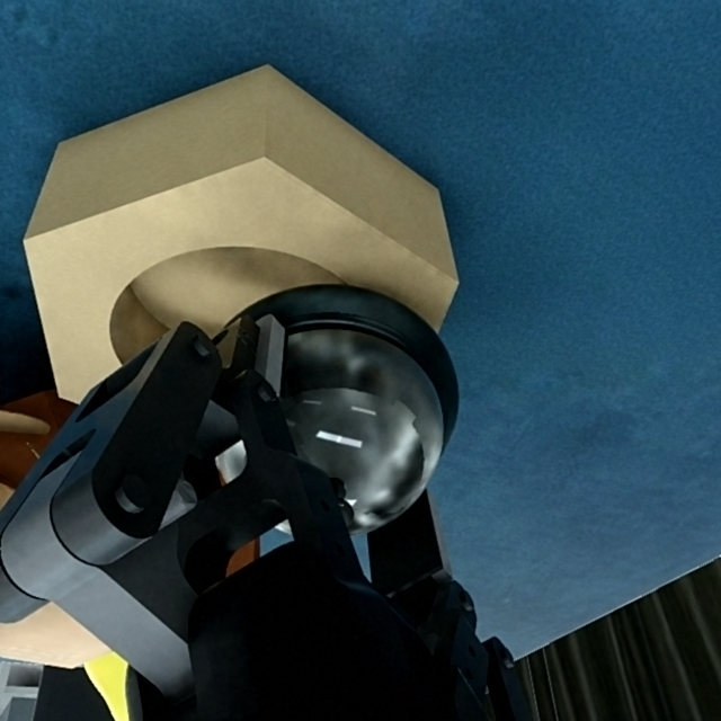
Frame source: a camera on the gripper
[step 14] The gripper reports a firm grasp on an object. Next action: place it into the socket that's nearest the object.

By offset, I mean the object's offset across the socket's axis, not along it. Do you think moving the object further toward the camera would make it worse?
No
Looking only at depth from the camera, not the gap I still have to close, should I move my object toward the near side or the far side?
Toward the near side.
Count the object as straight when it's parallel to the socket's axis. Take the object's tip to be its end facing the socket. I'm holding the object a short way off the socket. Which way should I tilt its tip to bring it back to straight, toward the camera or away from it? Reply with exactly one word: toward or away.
toward
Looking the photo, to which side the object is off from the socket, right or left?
Right
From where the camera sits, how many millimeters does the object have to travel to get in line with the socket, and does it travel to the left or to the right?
25.8 mm, to the left
